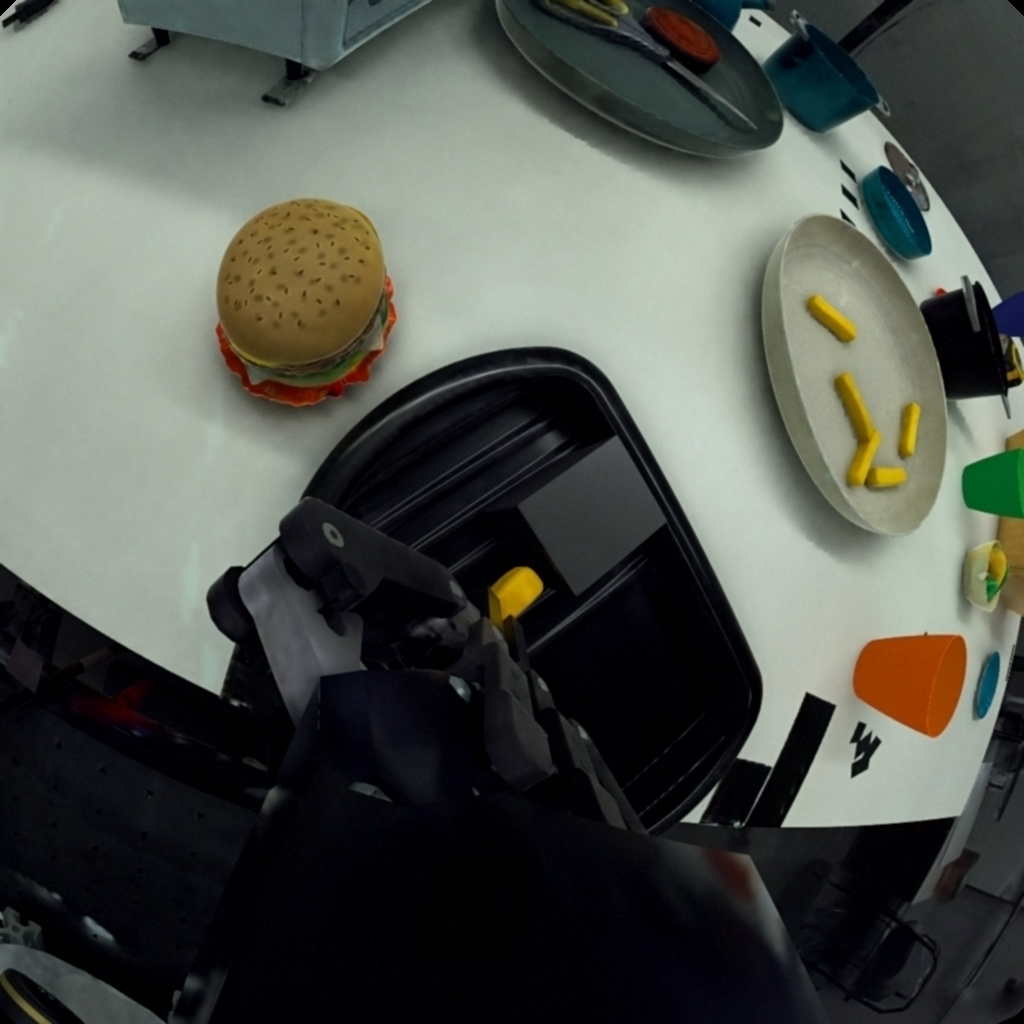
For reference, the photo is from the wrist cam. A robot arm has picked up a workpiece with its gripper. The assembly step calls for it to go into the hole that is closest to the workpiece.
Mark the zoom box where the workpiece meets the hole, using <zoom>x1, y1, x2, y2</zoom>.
<zoom>490, 520, 590, 620</zoom>
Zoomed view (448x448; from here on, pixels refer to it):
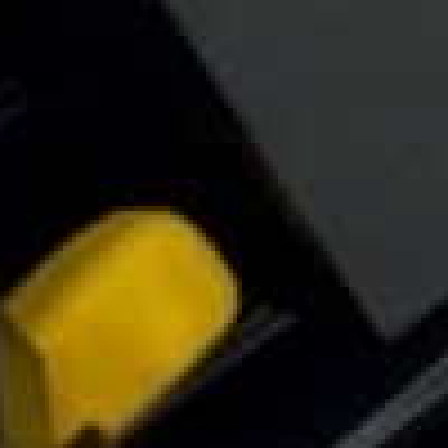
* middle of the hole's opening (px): [250, 207]
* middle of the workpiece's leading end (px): [197, 244]
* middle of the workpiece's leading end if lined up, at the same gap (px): [199, 246]
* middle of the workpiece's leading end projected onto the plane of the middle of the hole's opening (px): [248, 205]
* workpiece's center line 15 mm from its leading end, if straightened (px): [53, 352]
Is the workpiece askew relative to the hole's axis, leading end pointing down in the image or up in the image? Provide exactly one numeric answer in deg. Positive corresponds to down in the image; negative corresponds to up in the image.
-6
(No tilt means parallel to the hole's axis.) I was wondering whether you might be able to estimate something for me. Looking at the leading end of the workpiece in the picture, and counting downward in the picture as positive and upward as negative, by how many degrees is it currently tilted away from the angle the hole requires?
-6°
